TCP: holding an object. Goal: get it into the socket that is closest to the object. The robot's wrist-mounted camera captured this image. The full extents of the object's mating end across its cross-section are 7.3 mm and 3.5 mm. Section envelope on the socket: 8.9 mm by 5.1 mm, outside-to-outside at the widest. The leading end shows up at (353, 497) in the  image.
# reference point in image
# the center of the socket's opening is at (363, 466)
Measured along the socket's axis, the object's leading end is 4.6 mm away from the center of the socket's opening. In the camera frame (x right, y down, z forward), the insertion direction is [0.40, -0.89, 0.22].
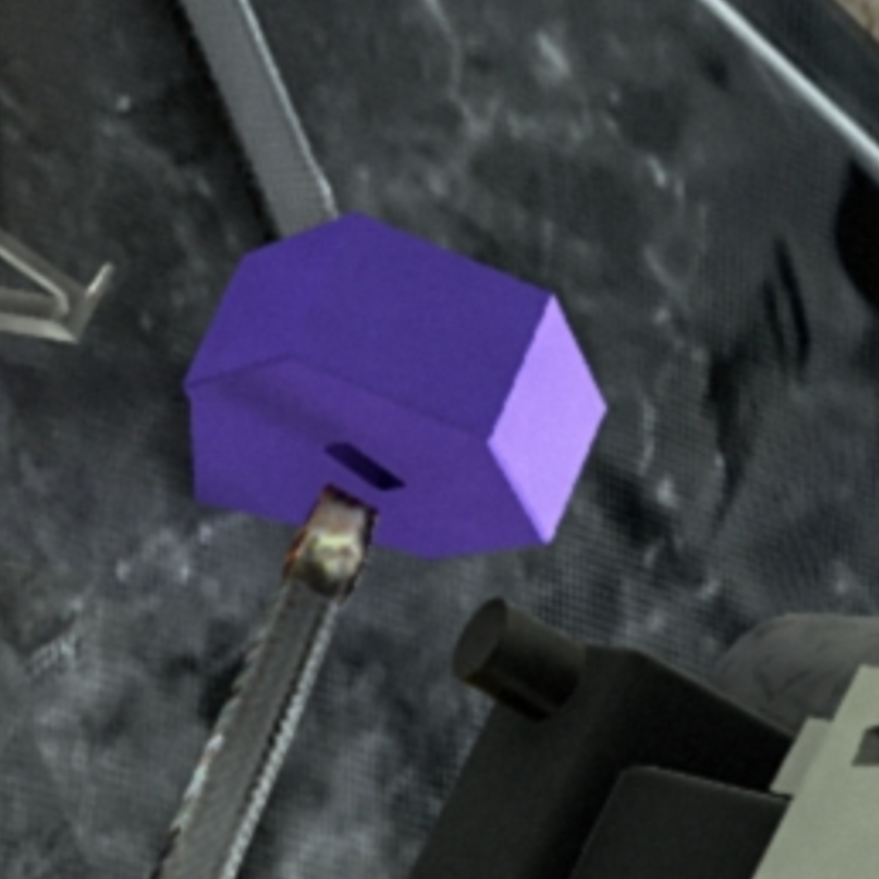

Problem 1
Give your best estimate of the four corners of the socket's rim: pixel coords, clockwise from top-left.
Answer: (317, 447), (345, 441), (409, 486), (380, 491)
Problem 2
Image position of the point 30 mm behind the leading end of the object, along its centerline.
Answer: (240, 763)
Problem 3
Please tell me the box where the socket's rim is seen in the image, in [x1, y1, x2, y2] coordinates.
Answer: [317, 441, 409, 491]
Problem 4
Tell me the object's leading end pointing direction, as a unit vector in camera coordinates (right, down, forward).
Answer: [0.39, -0.90, 0.21]
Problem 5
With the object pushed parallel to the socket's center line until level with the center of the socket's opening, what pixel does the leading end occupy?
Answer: (371, 457)
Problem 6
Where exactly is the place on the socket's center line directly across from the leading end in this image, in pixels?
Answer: (346, 505)
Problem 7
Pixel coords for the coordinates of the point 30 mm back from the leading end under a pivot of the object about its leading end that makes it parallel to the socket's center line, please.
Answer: (236, 761)
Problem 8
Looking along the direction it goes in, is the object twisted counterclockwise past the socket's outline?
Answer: Yes.
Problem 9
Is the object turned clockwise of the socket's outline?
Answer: No.
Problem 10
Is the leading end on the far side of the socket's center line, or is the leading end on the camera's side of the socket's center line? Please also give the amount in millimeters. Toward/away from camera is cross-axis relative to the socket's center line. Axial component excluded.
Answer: camera's side, 3.0 mm
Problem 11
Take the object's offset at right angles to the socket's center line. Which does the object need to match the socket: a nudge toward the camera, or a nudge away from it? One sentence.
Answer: It needs a nudge away from the camera.
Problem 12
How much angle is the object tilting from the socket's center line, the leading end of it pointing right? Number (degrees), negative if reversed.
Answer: -1
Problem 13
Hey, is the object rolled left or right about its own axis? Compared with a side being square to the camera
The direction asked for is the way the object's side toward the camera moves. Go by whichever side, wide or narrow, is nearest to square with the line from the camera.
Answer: right
